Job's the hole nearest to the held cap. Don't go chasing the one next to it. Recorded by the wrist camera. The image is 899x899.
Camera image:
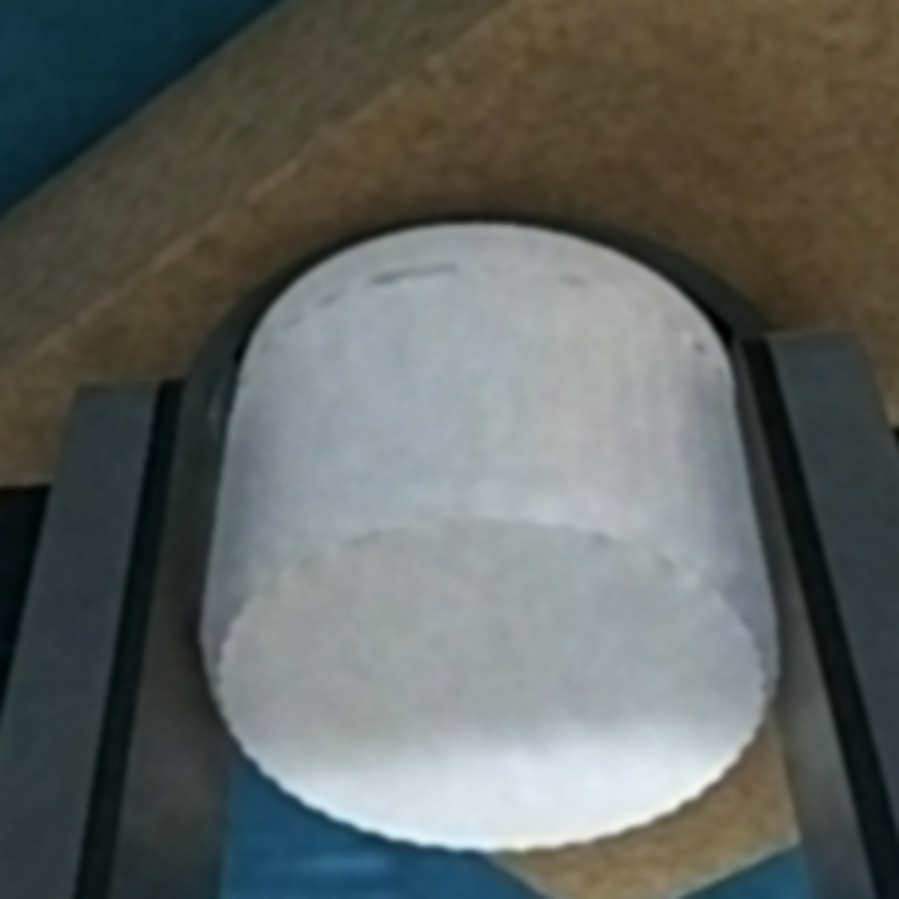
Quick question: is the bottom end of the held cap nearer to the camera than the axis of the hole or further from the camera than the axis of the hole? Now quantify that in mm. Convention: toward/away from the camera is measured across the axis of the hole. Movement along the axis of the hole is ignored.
nearer, 5.0 mm
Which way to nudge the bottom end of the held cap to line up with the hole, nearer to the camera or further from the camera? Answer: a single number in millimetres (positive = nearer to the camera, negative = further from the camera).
-5.0
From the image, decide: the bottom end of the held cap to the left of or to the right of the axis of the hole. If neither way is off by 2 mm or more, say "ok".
ok
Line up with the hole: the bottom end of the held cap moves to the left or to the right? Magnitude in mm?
right, 0.3 mm
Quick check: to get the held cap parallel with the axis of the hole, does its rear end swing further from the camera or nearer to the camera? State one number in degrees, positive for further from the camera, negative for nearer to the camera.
0
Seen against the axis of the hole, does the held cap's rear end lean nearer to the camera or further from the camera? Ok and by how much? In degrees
0°
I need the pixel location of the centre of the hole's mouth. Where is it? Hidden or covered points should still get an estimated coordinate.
[488, 449]
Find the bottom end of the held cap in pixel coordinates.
[480, 406]
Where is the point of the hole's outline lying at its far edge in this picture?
[498, 629]
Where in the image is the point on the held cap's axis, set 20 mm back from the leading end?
[492, 692]
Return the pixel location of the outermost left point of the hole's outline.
[207, 459]
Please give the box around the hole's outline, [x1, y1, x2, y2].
[208, 239, 773, 627]
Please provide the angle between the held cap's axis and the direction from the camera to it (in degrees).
49°
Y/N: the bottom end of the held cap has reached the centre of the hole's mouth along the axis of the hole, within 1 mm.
yes
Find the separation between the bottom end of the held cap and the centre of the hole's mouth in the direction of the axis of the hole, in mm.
0.8 mm
